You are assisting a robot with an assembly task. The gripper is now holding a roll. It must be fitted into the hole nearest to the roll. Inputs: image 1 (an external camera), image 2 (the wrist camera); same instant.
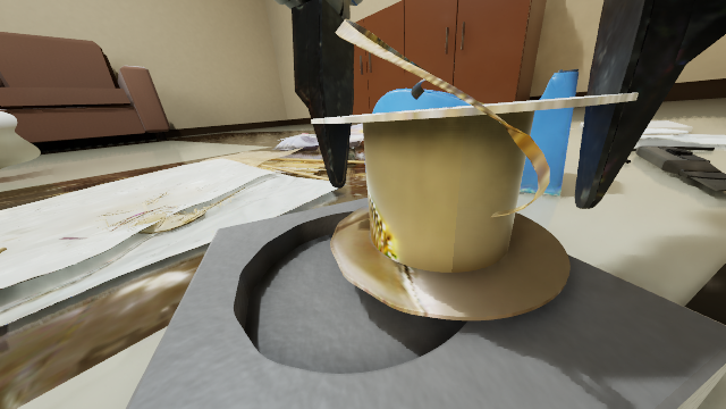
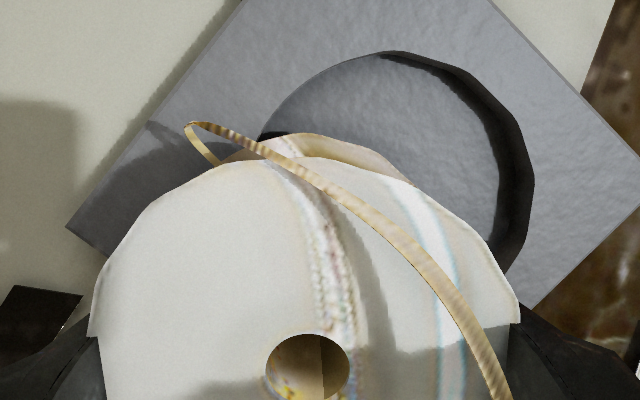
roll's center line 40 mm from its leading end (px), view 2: x=310, y=360
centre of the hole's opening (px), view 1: x=356, y=254
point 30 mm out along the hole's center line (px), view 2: x=419, y=241
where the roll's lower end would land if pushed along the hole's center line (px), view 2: x=307, y=269
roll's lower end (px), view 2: x=307, y=274
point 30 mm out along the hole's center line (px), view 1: x=347, y=173
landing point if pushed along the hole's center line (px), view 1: x=432, y=241
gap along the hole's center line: 3 mm
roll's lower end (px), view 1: x=432, y=233
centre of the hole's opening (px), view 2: x=390, y=205
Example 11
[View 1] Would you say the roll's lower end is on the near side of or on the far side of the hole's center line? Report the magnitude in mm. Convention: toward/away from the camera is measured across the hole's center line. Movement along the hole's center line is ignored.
far side, 9 mm
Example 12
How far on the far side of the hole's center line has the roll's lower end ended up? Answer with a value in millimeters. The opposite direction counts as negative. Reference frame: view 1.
+9
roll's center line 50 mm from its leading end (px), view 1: x=439, y=81
